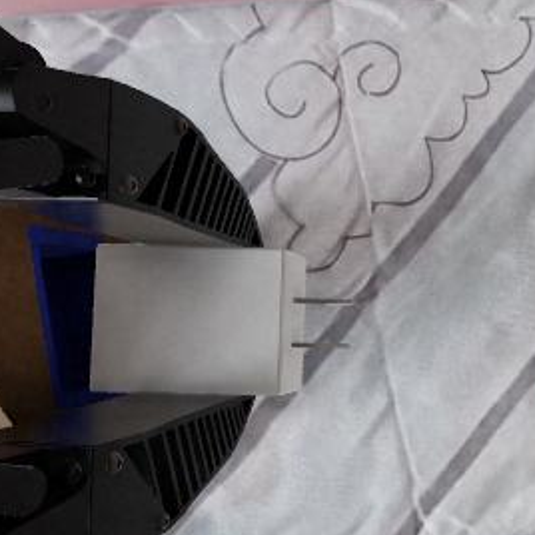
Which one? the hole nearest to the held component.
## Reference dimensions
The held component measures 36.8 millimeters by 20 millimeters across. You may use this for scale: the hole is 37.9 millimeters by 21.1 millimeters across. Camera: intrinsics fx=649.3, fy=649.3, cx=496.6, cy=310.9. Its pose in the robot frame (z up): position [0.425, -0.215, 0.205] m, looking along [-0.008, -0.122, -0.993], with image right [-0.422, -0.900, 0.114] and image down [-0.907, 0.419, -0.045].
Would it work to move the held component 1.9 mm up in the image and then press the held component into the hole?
No. Swing the held component's back end 12° up in the image and 6° towards the camera, pivoting on its leading end. Then make that move, and push it straight in.
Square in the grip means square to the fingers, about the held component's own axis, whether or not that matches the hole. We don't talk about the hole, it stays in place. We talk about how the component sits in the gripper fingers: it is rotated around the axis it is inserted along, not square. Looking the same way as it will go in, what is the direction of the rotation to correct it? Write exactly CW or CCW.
CCW
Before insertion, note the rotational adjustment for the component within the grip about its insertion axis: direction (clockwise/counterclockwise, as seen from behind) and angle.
Counterclockwise, 2°
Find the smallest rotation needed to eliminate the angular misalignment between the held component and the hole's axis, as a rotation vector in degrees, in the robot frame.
[-7, 4, 11]
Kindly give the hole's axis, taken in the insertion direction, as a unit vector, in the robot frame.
[0.26, 0.94, -0.23]
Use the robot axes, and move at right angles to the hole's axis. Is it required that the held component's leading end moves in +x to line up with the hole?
Yes
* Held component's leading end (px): (113, 318)
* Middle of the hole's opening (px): (81, 317)
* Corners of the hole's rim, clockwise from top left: (37, 241), (98, 249), (119, 384), (60, 393)
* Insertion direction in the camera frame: [-0.98, 0.17, 0.11]
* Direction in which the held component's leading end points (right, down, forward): [-1.00, -0.02, -0.02]
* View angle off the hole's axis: 52°
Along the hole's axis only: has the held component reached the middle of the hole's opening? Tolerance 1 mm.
No
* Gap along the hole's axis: 8.8 mm
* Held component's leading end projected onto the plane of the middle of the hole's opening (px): (83, 323)
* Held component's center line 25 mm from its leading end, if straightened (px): (202, 302)
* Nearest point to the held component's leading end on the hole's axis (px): (111, 311)
